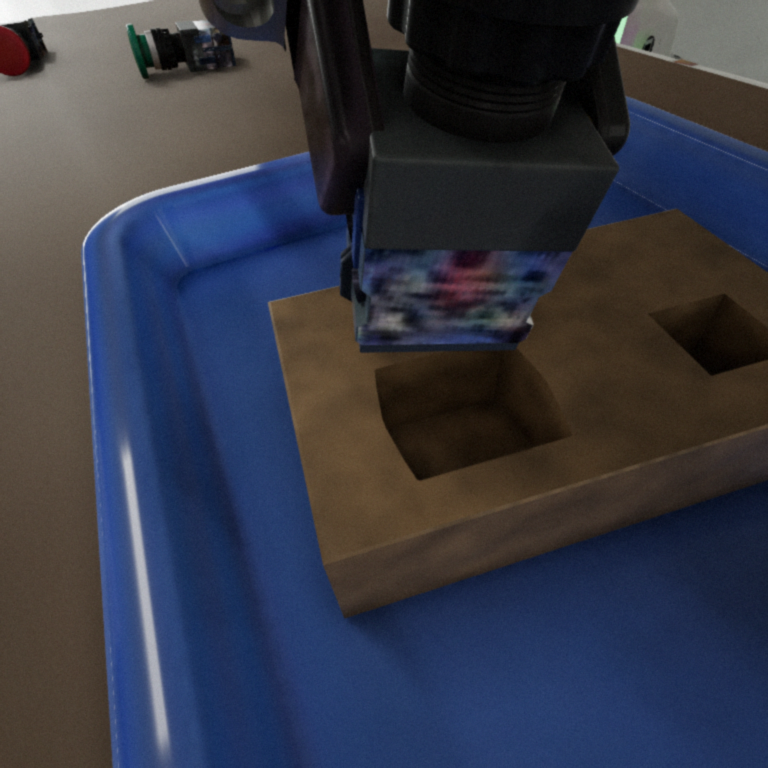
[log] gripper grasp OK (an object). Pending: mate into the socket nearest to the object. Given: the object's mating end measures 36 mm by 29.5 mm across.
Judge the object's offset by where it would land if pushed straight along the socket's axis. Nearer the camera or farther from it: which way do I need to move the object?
Nearer the camera.
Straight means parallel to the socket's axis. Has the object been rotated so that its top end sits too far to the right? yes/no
yes
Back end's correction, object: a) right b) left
b
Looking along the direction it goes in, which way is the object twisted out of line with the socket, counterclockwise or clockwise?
It's twisted 10° clockwise out of line.
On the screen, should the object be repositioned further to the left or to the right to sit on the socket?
It should be repositioned further to the right.
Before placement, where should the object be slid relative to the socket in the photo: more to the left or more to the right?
It should be slid more to the right.
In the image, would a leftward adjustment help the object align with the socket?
No
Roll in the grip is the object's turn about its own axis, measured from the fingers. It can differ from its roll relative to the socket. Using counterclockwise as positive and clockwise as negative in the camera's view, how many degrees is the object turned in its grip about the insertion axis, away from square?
-10°
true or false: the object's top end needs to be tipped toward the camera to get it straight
false
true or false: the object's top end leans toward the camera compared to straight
true
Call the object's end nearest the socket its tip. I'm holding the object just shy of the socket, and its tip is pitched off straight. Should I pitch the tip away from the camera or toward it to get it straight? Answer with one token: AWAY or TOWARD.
TOWARD
